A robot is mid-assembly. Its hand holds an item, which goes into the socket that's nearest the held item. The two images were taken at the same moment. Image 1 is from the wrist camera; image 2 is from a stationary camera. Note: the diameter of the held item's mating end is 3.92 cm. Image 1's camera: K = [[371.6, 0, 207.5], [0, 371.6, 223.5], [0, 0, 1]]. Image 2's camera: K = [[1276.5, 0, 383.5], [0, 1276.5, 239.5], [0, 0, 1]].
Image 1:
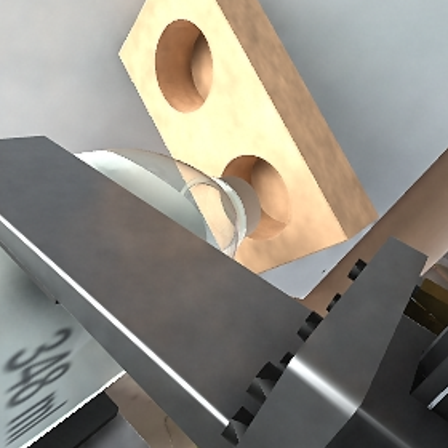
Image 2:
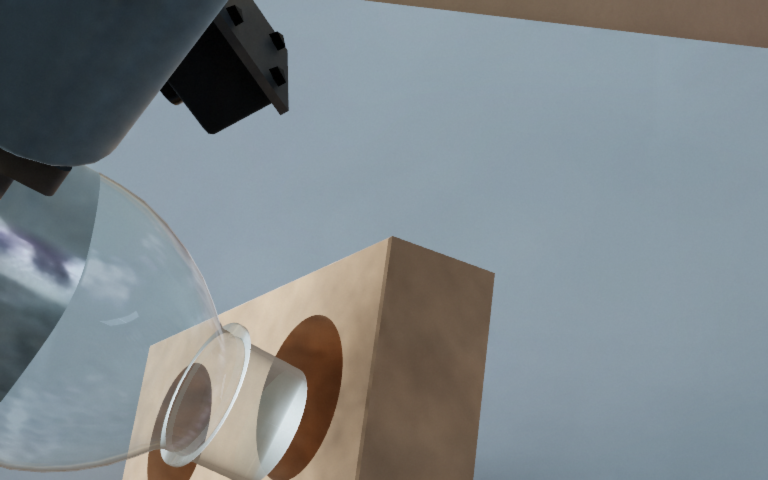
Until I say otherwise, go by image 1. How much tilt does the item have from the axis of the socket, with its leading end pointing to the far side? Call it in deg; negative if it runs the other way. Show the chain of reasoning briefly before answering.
Leading end at [232, 207]
50 mm back along its center line: [167, 235]
If it were straight, that would be at [155, 241]
The difference has a component of 11.6 px to the near side
At about 1.29 px/mm, that's 11.6 / 1.29 = 9.0 mm
Its rear end leans asin(9.0 / 50) = 10° that way, so its leading end points to the far side
Answer: 10

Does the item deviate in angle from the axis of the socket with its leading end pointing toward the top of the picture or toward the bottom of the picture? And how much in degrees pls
0°

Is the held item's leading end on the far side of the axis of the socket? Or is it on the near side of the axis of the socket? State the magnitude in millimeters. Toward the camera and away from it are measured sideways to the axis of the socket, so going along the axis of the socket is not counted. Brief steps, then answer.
Image 1: leading end at [232, 207], socket at [252, 199]
Image 2: leading end at [270, 425], socket at [297, 396]
Let g be the gap along the axis, d the offset away from image 1's camera, and s the offset downward in image 1
s ≈ 0.0 mm
In image 1 it looks 10.8 mm out along the axis: 0.68 g + 0.74 d = 10.8
In image 2 it looks 4.7 mm out along the axis: 0.9 g - 0.07 d - 0.43 s = 4.7
Solving: g = 5.9 mm, d = 9.1 mm
Answer: far side, 9.1 mm

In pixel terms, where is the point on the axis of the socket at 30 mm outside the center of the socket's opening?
[210, 217]

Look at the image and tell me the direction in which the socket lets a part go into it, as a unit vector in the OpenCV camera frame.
[0.70, -0.32, 0.64]

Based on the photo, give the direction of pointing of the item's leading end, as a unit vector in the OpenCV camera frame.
[0.59, -0.26, 0.77]

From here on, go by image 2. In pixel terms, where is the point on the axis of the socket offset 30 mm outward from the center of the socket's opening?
[194, 368]

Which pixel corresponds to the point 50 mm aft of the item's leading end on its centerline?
[100, 342]

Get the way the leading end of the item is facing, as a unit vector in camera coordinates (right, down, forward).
[0.79, 0.46, 0.40]

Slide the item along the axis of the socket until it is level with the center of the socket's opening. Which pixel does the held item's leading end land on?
[290, 431]

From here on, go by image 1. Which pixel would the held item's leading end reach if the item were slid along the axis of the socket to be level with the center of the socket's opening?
[240, 204]
